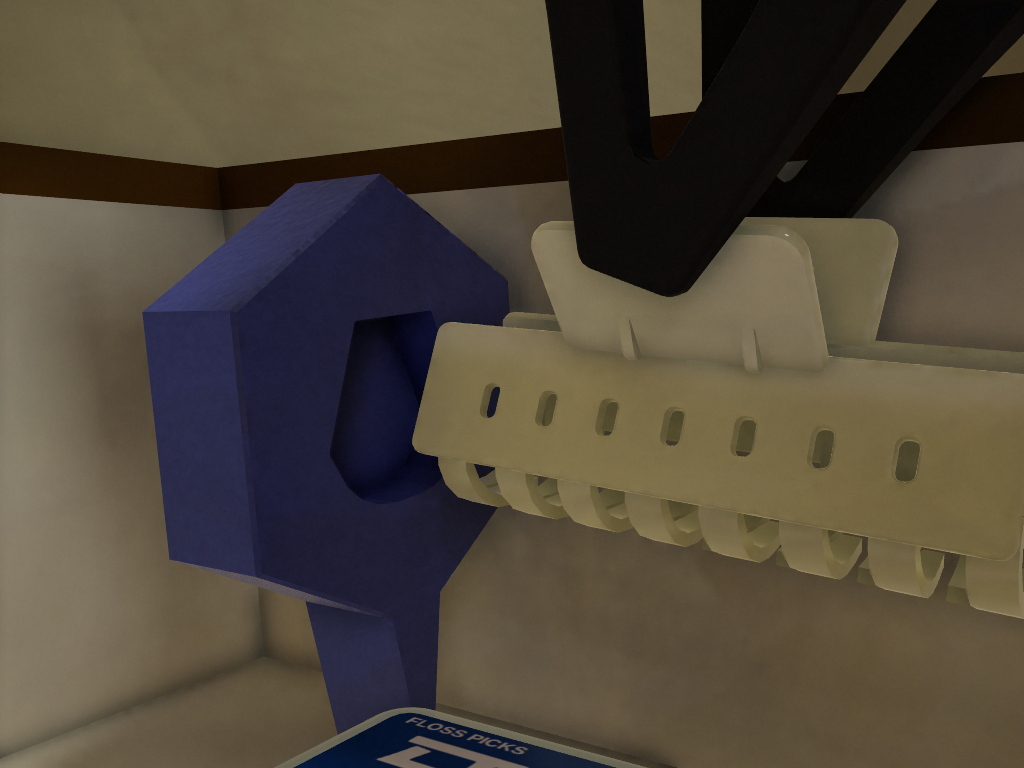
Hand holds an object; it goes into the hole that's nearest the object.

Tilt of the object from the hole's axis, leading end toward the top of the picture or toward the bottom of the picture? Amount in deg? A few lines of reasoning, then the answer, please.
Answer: Leading end at (473, 404)
50 mm back along its center line: (757, 445)
If it were straight, that would be at (758, 418)
The difference has a component of 27.1 px toward the bottom of the picture
At about 7.19 px/mm, that's 27.1 / 7.19 = 3.8 mm
Its tail end leans asin(3.8 / 50) = 4° that way, so its leading end points toward the top of the picture
Final answer: up, 4 degrees
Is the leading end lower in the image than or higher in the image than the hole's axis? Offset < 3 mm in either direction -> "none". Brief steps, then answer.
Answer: Leading end at (473, 404), hole at (401, 407)
Gap along the axis ≈ 12.1 mm
Pushed straight in, it lands at (418, 401)
Its miss has a component of 7.1 px toward the top of the picture
Scale that way ≈ 5.82 px/mm
Offset = 7.1 / 5.82 = 1.2 mm
Final answer: none
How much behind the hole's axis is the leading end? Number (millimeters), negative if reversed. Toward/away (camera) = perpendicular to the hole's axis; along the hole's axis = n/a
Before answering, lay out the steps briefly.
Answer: Leading end at (473, 404), hole at (401, 407)
Gap along the axis ≈ 12.1 mm
Pushed straight in, it lands at (418, 401)
Its miss has a component of 16.1 px away from the viewer
Scale that way ≈ 3.82 px/mm
Offset = 16.1 / 3.82 = 4.2 mm
Final answer: 4.2
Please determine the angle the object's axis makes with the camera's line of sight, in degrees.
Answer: 53 degrees
